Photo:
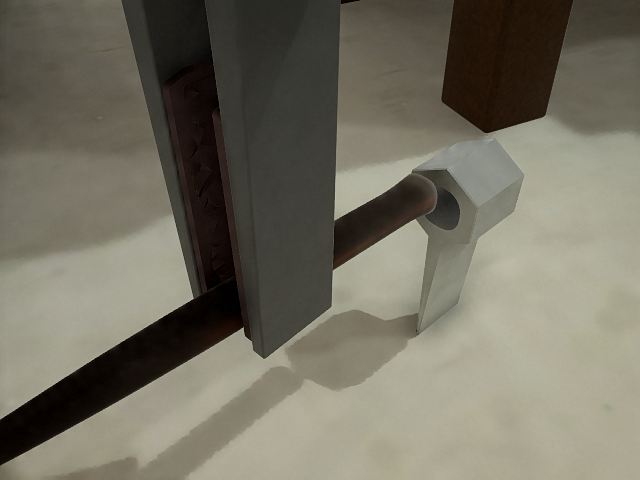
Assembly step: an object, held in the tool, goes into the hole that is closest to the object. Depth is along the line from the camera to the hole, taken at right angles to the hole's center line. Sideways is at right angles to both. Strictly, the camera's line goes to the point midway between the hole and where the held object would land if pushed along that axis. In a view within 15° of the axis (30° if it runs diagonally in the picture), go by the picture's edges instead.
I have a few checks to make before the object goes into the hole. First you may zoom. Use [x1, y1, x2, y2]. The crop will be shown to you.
[290, 80, 510, 300]
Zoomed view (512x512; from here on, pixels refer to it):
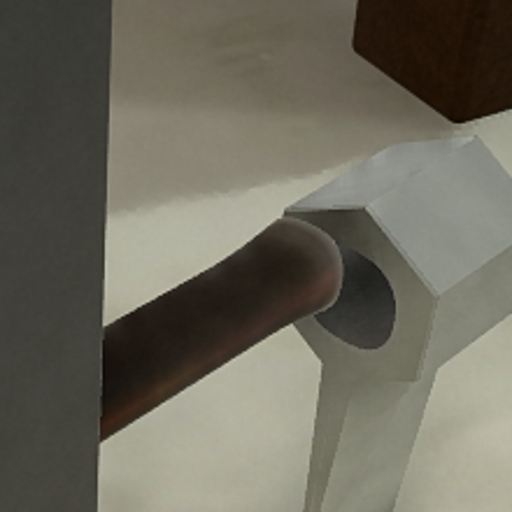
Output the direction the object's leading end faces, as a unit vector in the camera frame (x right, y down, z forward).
[0.68, -0.39, 0.62]
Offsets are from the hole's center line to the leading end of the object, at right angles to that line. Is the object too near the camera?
Yes
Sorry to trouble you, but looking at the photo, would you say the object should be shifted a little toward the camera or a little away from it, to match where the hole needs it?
away
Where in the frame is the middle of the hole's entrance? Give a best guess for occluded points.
[348, 296]
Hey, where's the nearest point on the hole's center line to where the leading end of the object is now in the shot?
[320, 315]
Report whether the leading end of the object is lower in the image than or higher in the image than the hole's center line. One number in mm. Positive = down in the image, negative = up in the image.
-6.2
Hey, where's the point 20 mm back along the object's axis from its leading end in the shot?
[201, 323]
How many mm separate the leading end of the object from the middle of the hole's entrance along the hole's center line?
5.3 mm
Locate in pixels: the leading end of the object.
[308, 260]
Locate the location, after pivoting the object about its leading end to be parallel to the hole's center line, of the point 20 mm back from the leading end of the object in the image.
[192, 333]
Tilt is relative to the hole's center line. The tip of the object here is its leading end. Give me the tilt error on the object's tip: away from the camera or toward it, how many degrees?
Away from the camera, 6°
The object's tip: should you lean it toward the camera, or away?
toward
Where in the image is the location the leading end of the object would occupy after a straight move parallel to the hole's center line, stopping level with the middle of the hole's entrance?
[336, 242]
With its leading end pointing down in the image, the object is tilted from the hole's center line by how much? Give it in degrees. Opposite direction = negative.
1
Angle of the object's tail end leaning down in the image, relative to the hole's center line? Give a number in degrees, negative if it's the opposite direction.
-1
